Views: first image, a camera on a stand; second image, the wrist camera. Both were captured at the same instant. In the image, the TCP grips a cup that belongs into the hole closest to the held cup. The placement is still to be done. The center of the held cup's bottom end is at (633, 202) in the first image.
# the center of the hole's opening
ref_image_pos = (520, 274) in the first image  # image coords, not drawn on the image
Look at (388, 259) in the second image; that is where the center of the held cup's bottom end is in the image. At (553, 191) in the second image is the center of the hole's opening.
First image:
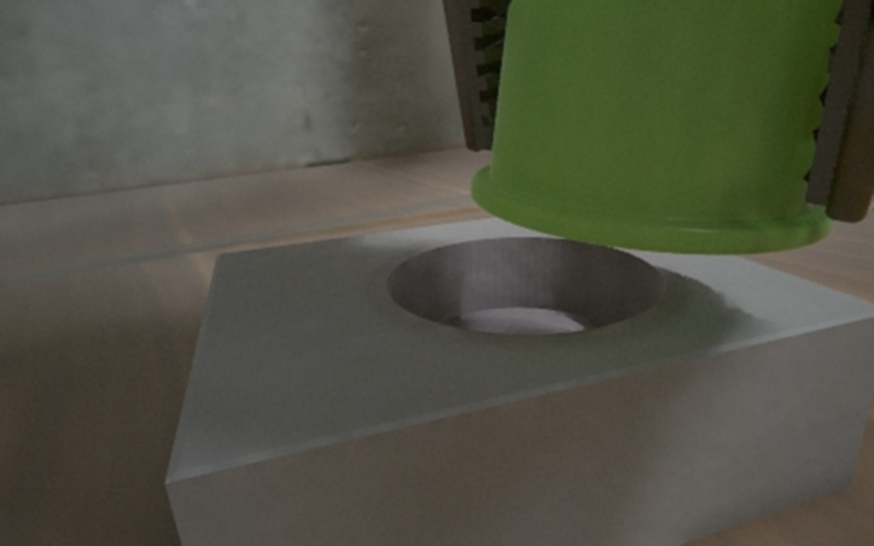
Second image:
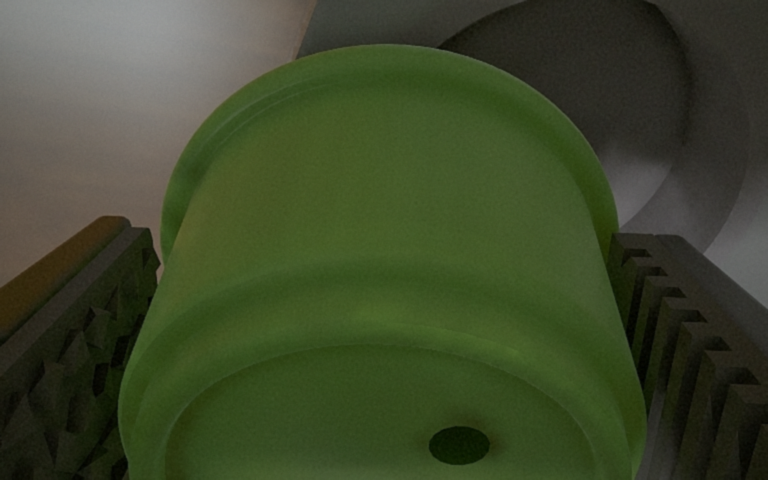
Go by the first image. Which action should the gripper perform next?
Tilt the cup's back end 4° to the left, pivoting on its leading end. Shift the cup 18.6 mm to the left and 14.8 mm away from the viewer. Then slide it straight in.

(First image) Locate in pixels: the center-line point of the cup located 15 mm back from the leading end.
(650, 99)

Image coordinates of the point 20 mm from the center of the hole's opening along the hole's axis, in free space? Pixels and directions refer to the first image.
(520, 172)

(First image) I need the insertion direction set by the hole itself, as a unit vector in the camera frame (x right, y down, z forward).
[0.05, 0.94, 0.34]

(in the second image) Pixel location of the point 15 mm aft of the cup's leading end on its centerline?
(384, 353)

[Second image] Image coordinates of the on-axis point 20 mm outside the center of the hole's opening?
(598, 276)

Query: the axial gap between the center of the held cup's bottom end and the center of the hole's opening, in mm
17.8

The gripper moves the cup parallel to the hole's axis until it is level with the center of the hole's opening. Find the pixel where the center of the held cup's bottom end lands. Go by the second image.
(382, 184)

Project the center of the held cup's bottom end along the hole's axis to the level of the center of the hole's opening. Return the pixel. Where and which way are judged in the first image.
(626, 308)
